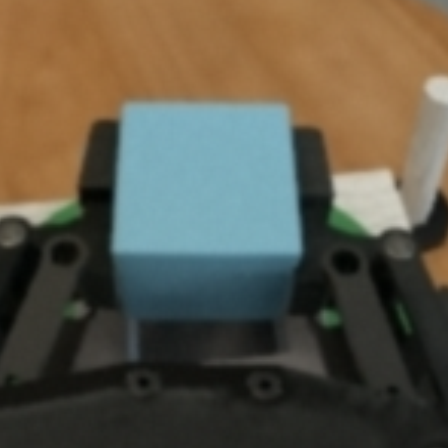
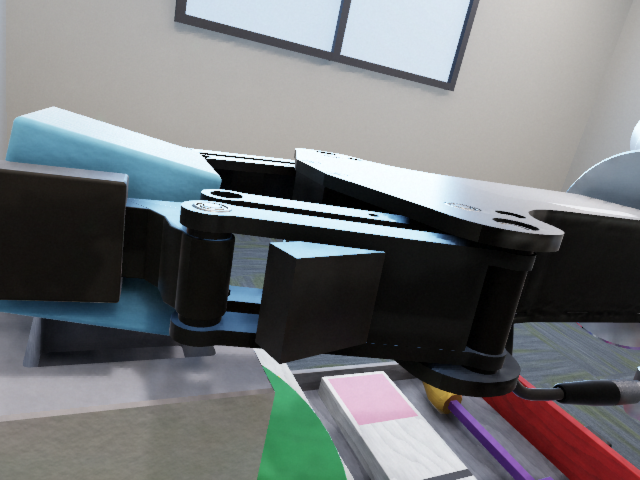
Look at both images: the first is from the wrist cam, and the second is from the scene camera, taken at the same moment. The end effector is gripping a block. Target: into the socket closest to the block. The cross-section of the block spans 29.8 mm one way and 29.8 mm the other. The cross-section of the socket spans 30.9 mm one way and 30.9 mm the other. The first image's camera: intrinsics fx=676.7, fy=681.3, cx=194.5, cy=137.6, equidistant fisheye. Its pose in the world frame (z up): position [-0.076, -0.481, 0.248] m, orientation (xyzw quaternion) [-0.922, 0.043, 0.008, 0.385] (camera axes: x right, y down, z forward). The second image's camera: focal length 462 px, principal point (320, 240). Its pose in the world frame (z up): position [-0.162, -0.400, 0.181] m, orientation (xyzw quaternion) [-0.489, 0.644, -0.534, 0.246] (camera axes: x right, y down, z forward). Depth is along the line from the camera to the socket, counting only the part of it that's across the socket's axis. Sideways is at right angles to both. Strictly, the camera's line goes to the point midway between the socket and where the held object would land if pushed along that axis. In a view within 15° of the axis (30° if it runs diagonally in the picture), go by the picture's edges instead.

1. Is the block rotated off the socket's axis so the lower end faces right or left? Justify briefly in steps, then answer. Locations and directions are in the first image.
Lower end at (202, 252)
20 mm back along its center line: (204, 202)
If it were straight, that would be at (197, 186)
The difference has a component of 6.1 px right
At about 5.61 px/mm, that's 6.1 / 5.61 = 1.1 mm
Its tail end leans asin(1.1 / 20) = 3° that way, so its lower end points left
=> left

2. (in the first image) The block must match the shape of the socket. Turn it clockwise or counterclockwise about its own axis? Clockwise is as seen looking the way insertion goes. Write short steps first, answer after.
Across its lower end, its midline runs from (128, 251) to (275, 251)
Matched to the socket, that would run from (128, 256) to (274, 246)
So it's rolled about 4° clockwise
=> counterclockwise

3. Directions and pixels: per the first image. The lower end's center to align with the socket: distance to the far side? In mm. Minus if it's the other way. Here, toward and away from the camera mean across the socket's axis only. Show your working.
The first image: lower end at (202, 252), socket at (203, 293)
The second image: lower end at (89, 289), socket at (123, 315)
Let g be the gap along the axis, d the offset away from the first image's camera, and s the offset to the right in the first image
s ≈ 0.4 mm
In the first image it looks 8.4 mm out along the axis: 0.53 g + 0.85 d = 8.4
In the second image it looks 4.9 mm out along the axis: 0.87 g - 0.03 d + 0.5 s = 4.9
Solving: g = 5.6 mm, d = 6.4 mm
=> -6.4

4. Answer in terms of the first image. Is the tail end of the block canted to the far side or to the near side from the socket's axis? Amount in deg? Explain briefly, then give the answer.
If it were straight, the block would be seen about 36° from end-on
It's seen about 26° from end-on
Its tail end leans 36 - 26 = 10° to the near side, so its lower end points to the far side
=> near side, 10°
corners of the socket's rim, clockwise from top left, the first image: (126, 239), (267, 227), (290, 353), (129, 367)
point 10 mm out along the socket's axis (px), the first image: (201, 266)
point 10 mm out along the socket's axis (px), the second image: (127, 270)
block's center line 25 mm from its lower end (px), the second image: (123, 163)
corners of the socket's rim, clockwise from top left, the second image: (42, 281), (189, 282), (217, 355), (21, 368)
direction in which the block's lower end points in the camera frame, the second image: [-0.33, 0.92, 0.19]
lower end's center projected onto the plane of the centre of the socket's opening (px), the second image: (88, 315)
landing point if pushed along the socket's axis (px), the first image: (203, 267)
